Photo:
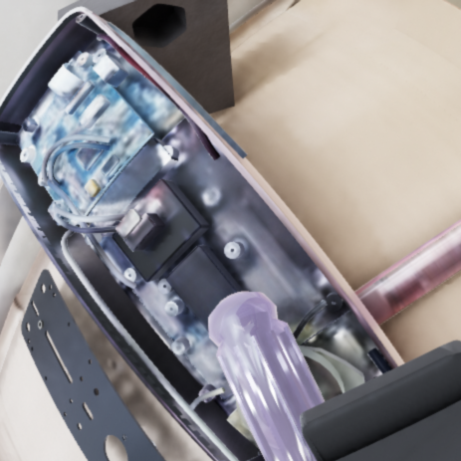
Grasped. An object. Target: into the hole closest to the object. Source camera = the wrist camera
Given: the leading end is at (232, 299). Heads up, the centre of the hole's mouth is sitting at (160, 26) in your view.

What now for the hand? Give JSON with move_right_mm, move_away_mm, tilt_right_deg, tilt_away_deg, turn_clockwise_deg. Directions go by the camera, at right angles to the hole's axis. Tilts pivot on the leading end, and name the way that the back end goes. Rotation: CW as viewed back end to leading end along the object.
{"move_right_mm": 17.8, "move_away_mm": -6.7, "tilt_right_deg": -1, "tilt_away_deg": 2, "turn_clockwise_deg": 0}
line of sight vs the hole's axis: 27 degrees
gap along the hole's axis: 0.1616 m
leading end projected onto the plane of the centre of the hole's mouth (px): (132, 49)
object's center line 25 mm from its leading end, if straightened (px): (265, 373)
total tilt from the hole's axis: 2 degrees
